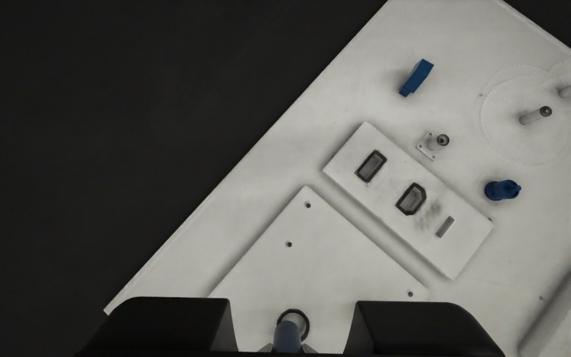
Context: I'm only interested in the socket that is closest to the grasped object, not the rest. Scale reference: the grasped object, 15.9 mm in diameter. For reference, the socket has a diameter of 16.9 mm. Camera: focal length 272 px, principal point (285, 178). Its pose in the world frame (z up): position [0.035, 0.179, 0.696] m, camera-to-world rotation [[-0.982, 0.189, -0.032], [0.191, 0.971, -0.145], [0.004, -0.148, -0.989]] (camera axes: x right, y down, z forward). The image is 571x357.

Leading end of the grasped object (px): (287, 334)
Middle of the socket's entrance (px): (293, 326)
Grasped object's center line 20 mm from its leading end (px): (287, 350)
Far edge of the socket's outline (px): (293, 340)
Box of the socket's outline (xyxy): [280, 312, 306, 340]
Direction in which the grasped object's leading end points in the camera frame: [0.00, 0.13, 0.99]
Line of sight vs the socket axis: 20 degrees
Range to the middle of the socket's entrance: 20.4 cm
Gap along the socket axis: 14 mm
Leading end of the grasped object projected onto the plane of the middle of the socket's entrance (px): (286, 325)
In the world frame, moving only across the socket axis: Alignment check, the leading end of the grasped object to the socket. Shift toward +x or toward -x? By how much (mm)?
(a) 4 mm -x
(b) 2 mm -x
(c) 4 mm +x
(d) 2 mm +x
a
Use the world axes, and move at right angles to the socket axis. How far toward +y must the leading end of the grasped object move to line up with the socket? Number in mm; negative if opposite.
2
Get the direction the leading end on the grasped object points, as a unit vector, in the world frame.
[-0.01, -0.02, -1.00]
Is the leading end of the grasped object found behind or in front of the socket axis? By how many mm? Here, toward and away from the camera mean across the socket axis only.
In front, 1 mm
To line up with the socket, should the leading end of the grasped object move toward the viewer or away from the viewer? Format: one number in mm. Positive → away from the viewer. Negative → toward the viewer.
1
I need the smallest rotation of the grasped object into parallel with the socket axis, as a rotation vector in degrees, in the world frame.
[1, -1, 0]
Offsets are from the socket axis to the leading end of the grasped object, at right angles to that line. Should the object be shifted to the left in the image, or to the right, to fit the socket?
It should be shifted to the right.
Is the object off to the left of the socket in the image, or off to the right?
It's off to the left.
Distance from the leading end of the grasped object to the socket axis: 4 mm
